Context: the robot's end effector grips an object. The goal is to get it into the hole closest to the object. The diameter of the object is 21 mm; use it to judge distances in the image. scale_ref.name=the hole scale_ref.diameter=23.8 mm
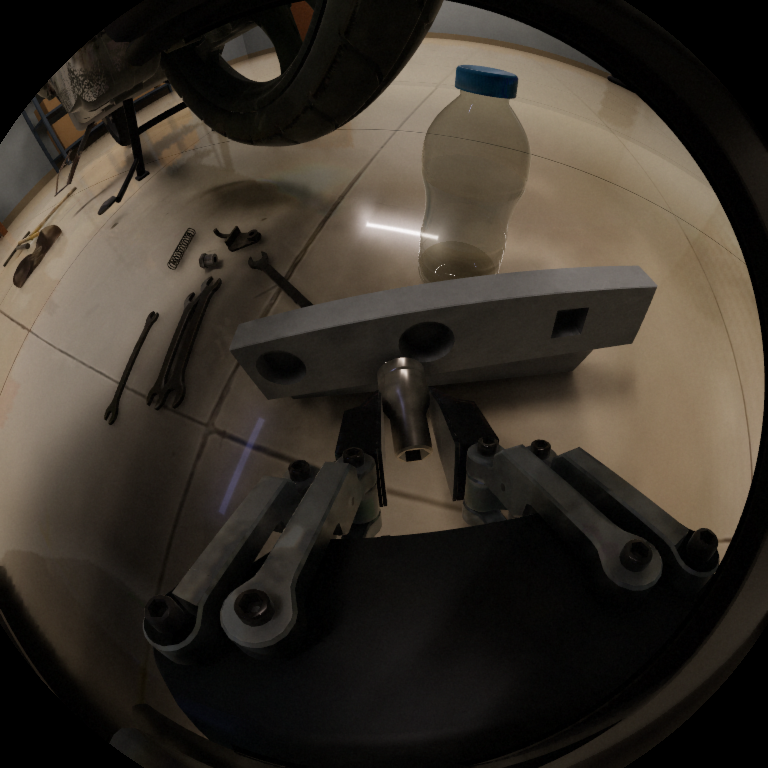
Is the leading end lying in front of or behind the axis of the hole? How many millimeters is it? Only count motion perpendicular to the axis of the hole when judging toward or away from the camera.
behind, 13.4 mm
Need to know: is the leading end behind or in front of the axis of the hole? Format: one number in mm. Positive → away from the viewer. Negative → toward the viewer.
13.4
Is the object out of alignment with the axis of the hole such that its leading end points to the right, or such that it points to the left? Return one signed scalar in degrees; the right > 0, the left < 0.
-3
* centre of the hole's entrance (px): [426, 343]
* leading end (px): [400, 370]
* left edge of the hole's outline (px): [398, 347]
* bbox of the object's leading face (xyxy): [377, 354, 422, 383]
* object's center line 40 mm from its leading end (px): [413, 450]
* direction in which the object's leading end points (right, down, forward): [-0.10, -0.79, 0.60]
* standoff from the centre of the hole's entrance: 1.2 mm
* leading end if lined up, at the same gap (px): [427, 345]
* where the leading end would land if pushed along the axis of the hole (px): [399, 368]
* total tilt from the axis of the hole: 3°
